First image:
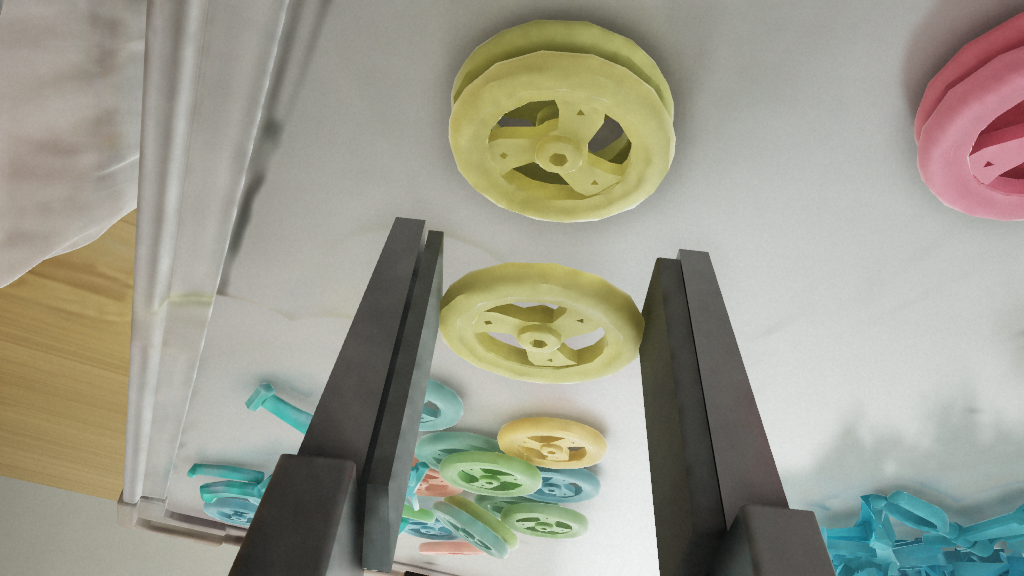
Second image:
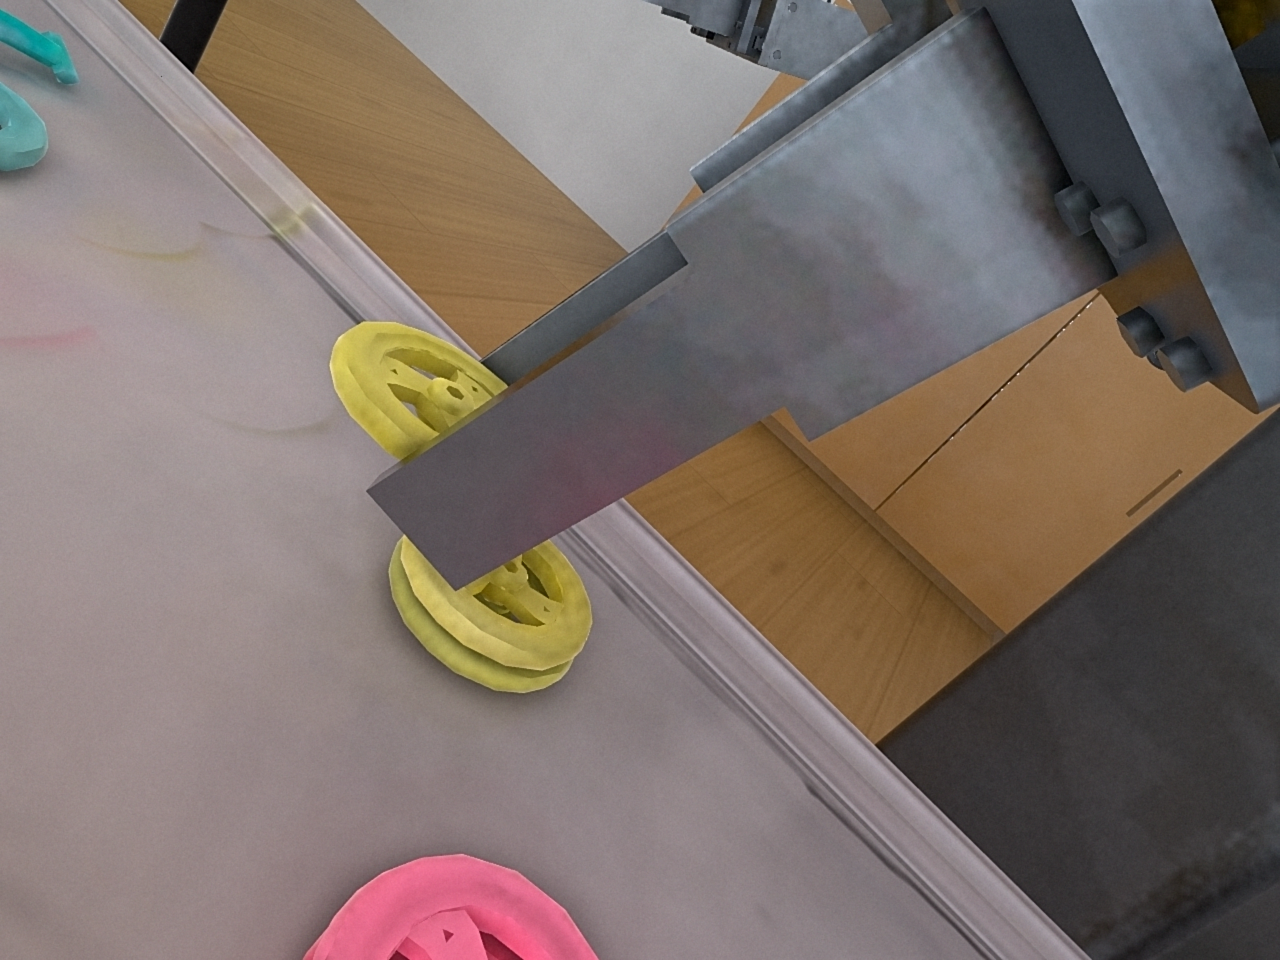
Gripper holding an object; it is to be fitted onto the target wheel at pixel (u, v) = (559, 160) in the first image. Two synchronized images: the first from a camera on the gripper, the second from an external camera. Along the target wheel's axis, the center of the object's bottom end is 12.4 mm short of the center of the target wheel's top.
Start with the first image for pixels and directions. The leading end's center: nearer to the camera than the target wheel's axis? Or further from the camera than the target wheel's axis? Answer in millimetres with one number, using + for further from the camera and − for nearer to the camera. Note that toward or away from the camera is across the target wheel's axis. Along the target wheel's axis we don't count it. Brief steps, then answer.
The first image: leading end at [541, 314], target wheel at [559, 160]
The second image: leading end at [435, 420], target wheel at [510, 566]
Let g be the gap along the axis, d the offset away from the first image's camera, and s the offset to the right in the first image
s ≈ 0.1 mm
In the first image it looks 22.7 mm out along the axis: 0.74 g + 0.67 d = 22.7
In the second image it looks -19.7 mm across the axis (right is positive): -0.98 d + 0.2 s = -19.7
Solving: g = 12.5 mm, d = 20.1 mm
So: 20.1
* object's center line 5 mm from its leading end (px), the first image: [538, 343]
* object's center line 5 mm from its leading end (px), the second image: [455, 392]
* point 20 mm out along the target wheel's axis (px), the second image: [593, 466]
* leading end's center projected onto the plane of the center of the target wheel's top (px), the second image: [387, 487]
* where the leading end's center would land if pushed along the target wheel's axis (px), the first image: [549, 246]
